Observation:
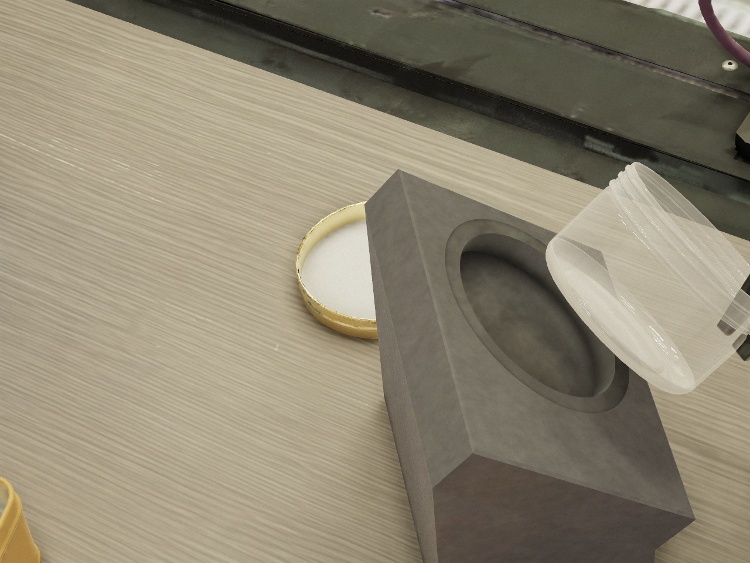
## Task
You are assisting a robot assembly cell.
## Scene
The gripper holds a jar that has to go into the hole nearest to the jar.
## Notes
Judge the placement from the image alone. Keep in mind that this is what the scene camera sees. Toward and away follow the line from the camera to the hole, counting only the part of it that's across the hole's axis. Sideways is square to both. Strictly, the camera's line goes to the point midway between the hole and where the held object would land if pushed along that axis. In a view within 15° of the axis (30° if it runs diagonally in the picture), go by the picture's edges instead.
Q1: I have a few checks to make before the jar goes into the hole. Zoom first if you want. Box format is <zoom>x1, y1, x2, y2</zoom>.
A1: <zoom>340, 163, 740, 563</zoom>
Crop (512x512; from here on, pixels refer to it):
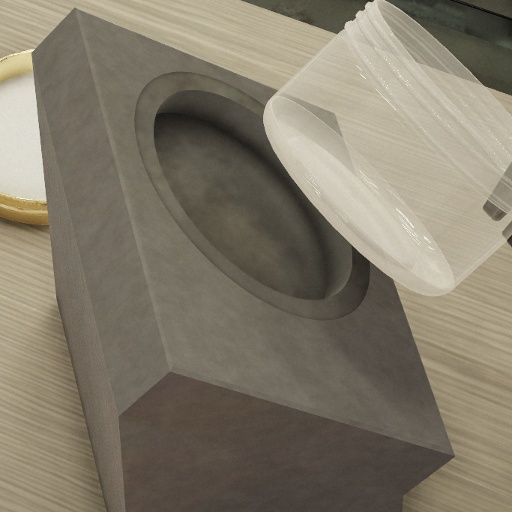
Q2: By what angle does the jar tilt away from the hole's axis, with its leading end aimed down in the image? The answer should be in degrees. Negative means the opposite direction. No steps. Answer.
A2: 1
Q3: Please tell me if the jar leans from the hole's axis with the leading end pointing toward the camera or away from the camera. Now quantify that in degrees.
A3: Toward, 17 deg
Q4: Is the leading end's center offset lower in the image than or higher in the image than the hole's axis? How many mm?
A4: Lower, 22.6 mm
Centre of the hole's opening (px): (254, 192)
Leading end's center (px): (346, 206)
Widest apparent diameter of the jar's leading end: 244 px
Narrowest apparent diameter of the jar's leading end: 49 px
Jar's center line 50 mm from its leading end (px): (463, 98)
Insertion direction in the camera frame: [-0.59, 0.60, 0.54]
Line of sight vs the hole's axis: 60 deg
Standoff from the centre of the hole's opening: 21.9 mm
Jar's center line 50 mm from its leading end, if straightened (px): (457, 110)
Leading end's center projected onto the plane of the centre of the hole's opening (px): (300, 246)
